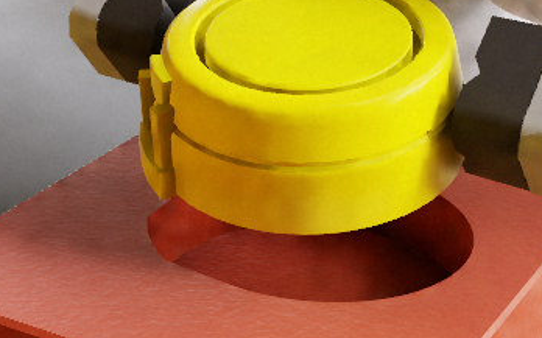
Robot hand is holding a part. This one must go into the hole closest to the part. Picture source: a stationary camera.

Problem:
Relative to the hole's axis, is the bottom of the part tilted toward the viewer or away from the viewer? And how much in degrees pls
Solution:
Away, 10 degrees
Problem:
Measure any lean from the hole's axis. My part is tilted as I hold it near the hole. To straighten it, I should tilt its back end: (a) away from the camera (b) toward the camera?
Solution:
a
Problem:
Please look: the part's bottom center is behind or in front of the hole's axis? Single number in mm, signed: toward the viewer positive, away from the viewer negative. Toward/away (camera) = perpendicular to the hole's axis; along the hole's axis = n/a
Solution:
-1.1
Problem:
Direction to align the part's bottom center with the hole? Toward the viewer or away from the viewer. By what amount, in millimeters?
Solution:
Toward, 1.1 mm
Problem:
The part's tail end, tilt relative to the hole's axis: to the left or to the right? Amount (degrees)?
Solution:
Left, 5 degrees
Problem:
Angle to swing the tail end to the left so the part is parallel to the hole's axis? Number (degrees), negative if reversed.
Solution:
-5
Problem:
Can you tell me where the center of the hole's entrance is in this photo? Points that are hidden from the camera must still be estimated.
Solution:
(311, 226)
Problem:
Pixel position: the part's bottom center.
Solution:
(304, 146)
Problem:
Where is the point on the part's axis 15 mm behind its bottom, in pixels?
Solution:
(301, 55)
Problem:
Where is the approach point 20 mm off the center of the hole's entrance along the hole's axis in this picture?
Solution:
(320, 97)
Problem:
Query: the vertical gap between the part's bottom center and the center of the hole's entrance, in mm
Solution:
12.0 mm
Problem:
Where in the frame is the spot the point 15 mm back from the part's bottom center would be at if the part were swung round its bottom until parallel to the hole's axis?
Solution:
(310, 47)
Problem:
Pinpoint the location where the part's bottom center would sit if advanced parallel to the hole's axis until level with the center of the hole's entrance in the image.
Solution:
(299, 222)
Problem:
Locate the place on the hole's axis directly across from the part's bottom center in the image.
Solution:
(316, 150)
